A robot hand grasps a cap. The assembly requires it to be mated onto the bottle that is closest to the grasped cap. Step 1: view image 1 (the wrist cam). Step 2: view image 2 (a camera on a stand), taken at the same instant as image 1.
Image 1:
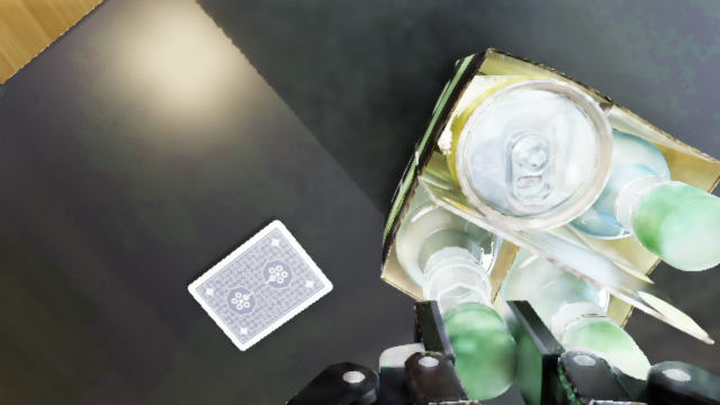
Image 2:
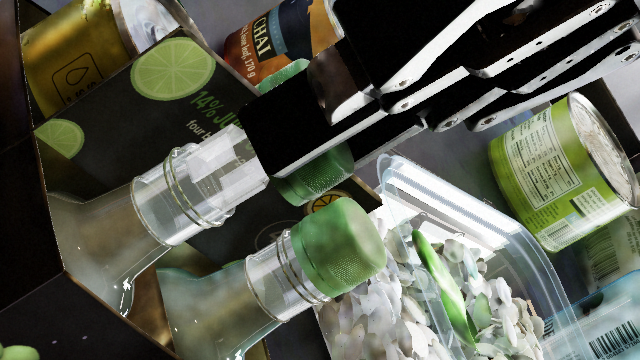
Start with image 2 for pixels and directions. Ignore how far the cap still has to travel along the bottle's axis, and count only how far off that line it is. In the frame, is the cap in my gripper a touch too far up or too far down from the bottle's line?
down
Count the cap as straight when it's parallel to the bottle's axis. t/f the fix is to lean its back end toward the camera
true
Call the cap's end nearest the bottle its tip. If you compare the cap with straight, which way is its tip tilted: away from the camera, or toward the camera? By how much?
Toward the camera, 4 degrees
